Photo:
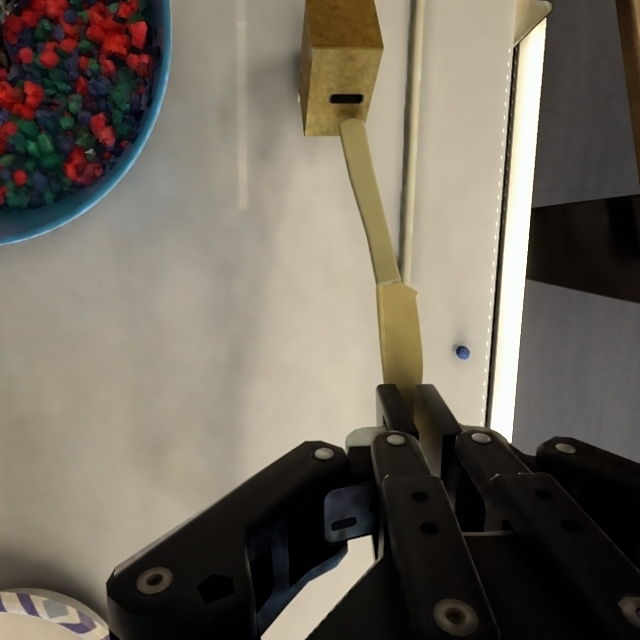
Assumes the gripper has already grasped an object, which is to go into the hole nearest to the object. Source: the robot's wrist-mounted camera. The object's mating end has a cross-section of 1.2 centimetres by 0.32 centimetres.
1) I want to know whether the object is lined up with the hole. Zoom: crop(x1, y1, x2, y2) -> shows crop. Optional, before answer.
crop(280, 60, 420, 200)
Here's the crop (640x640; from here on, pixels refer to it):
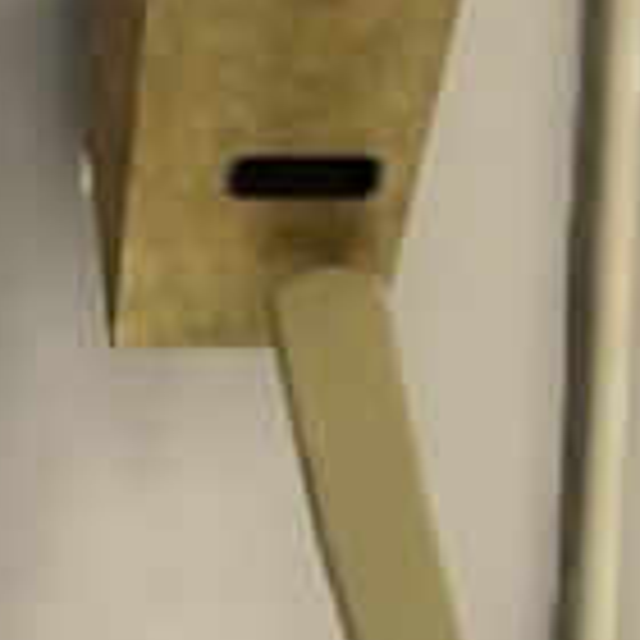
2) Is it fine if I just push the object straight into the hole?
No. Twist the object 6° clockwise, as seen from its rear end. Shift the object 10 mm toward the viewer. Then push it straight in.
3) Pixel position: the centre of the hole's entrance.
x=304, y=177
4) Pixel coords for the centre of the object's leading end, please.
x=321, y=271
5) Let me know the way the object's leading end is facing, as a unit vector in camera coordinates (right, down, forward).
[-0.11, -0.92, 0.39]
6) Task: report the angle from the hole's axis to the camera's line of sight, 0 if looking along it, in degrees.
45°
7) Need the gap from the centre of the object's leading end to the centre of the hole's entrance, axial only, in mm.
2 mm
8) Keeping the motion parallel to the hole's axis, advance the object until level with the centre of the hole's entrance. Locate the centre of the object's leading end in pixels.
x=318, y=254
